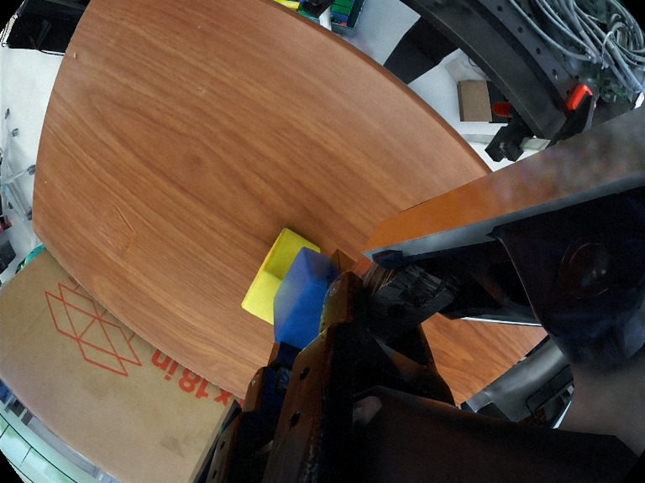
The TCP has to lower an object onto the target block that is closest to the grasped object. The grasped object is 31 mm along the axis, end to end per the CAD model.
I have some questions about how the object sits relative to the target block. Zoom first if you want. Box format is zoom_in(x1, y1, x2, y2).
zoom_in(190, 130, 470, 410)
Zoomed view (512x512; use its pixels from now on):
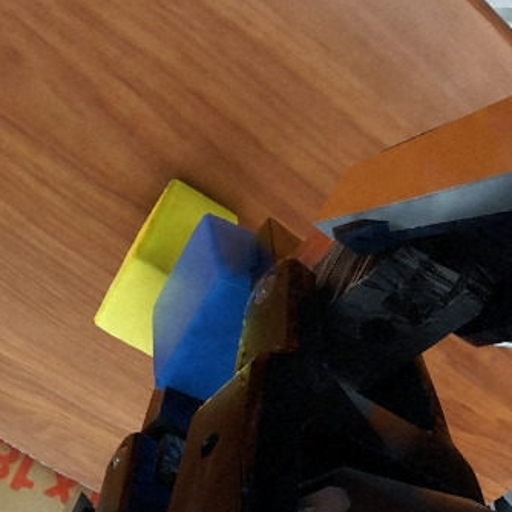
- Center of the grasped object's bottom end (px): (230,283)
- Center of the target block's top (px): (155,318)
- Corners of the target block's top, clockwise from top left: (132,255), (227,308), (177,371), (90,325)
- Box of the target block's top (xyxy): [90, 255, 227, 371]
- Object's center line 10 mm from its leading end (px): (236,304)
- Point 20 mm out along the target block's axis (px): (139,365)
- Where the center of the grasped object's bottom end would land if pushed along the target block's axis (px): (231,273)
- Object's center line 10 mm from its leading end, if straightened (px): (227,306)
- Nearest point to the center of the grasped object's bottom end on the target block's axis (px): (152,327)

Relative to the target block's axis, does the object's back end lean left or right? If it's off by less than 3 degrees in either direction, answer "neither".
Right

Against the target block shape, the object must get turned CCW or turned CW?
CW

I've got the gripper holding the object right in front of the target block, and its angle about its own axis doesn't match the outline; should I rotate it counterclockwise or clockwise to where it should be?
Rotate it 3° clockwise.

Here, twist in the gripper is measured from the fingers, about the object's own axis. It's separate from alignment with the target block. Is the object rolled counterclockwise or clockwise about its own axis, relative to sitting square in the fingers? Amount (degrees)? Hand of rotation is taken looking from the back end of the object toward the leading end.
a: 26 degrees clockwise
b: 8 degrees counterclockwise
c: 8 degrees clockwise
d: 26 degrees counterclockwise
b

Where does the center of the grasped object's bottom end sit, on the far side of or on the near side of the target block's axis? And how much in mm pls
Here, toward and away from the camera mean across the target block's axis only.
20.4 mm to the near side

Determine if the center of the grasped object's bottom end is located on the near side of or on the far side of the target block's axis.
Near side

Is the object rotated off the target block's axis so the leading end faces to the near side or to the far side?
Far side
